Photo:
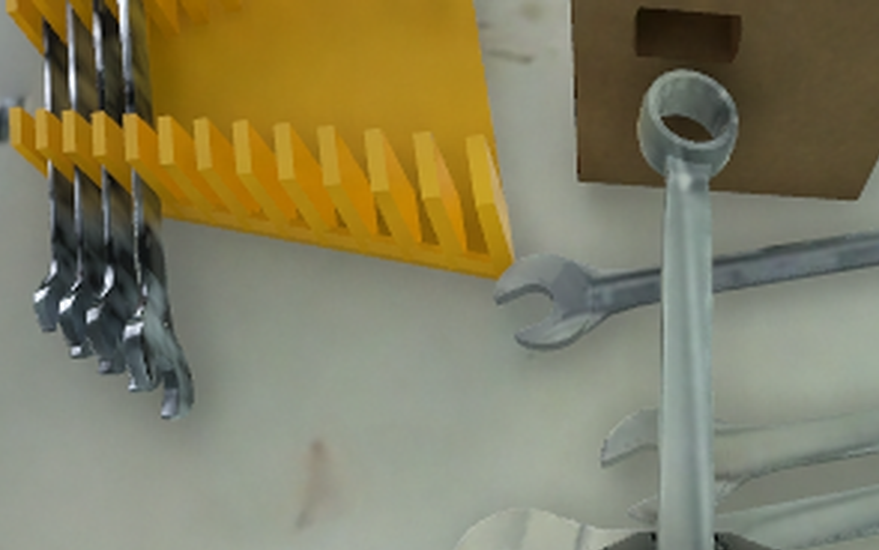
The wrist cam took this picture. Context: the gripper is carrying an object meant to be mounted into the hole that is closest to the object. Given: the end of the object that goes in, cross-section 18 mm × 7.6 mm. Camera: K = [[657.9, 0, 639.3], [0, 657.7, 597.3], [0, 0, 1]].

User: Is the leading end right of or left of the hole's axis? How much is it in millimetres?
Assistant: right, 0.3 mm

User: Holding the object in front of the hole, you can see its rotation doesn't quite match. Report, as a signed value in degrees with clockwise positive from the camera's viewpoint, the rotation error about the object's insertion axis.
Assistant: +8 degrees

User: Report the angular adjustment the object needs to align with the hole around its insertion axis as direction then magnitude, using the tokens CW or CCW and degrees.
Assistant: CCW 8

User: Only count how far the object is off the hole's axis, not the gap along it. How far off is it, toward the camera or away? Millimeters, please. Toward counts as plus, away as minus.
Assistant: -6.2 mm

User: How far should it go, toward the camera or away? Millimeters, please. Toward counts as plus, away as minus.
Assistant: +6.2 mm

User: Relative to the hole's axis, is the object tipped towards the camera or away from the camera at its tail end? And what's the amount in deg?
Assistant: towards, 2°

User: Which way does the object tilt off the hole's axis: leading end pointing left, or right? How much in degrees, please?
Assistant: 0°
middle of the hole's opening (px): (686, 36)
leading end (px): (687, 87)
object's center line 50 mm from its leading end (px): (685, 329)
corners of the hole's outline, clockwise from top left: (634, 6), (745, 15), (735, 64), (631, 55)
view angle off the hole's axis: 41°
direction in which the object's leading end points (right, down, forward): [0.02, -0.98, 0.20]
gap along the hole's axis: 3.9 mm
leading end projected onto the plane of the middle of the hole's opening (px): (688, 69)
